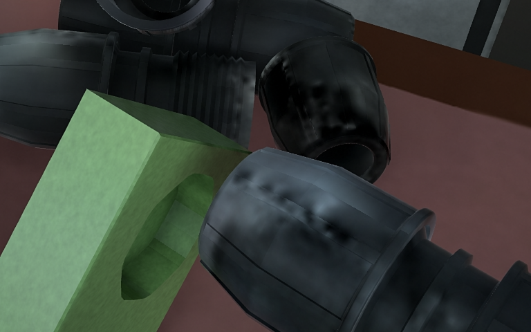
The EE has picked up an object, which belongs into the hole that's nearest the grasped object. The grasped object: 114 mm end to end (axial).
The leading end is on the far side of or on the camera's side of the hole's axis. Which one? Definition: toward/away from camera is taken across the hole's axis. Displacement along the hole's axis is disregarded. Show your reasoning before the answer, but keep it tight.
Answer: Leading end at (235, 203), hole at (168, 237)
Gap along the axis ≈ 17.7 mm
Pushed straight in, it lands at (181, 170)
Its miss has a component of 25.9 px towards the camera
Scale that way ≈ 1.37 px/mm
Offset = 25.9 / 1.37 = 18.9 mm
So: Camera's side
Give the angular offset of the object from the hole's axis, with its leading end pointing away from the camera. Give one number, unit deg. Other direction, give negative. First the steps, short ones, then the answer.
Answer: If it were straight, the object would be seen about 71° from end-on
It's seen about 71° from end-on
Its tail end leans 71 - 71 = 0°
So: 0
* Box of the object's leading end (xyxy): [194, 145, 273, 261]
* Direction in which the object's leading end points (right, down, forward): [-0.82, -0.48, 0.32]
